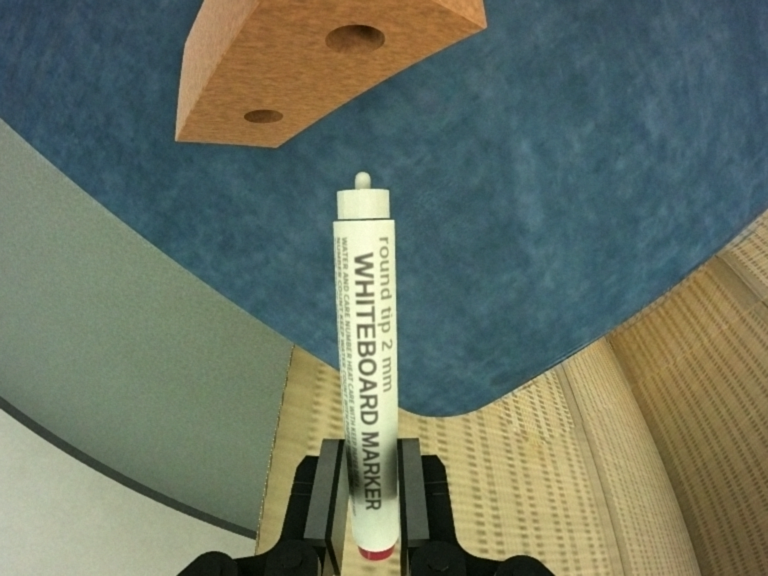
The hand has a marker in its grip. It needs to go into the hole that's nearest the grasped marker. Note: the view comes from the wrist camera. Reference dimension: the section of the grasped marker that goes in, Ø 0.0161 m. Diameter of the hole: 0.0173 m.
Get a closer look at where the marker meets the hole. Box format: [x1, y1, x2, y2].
[100, 0, 560, 460]
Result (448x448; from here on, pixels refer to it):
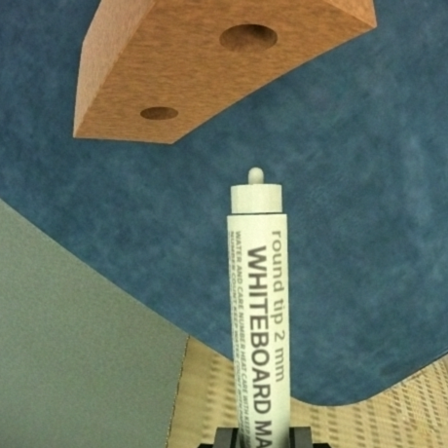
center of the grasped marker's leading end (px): (255, 167)
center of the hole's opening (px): (248, 39)
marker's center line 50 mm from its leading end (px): (261, 345)
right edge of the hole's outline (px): (277, 38)
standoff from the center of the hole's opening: 40.5 mm
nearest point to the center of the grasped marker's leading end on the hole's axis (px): (251, 167)
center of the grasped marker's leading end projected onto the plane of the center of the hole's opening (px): (252, 38)

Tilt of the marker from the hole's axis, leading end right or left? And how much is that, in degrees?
0 deg

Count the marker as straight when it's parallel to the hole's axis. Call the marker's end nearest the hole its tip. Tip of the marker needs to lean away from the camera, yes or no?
Yes
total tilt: 6 deg
